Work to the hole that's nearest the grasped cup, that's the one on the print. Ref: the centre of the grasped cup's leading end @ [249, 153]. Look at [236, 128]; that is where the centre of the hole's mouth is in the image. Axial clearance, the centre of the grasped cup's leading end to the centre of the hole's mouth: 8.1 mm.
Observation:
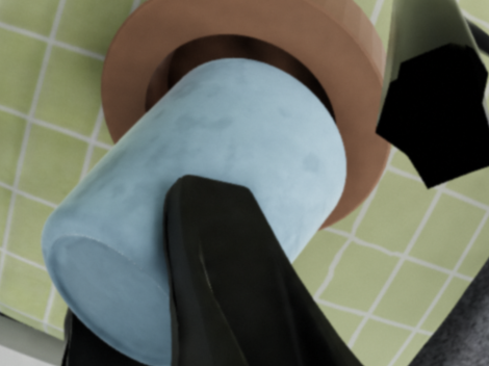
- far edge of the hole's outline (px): [206, 194]
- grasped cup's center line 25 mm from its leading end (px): [217, 188]
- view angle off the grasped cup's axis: 40°
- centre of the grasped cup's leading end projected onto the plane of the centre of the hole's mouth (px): [254, 141]

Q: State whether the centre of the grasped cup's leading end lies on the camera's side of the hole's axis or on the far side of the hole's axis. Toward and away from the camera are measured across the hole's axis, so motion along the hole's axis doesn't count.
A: far side

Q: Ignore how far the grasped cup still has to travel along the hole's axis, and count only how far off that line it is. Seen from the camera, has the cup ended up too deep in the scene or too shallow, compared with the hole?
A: Too deep

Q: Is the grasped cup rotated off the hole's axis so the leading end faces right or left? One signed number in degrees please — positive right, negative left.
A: 11

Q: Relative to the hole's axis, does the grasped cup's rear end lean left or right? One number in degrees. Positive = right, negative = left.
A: -11
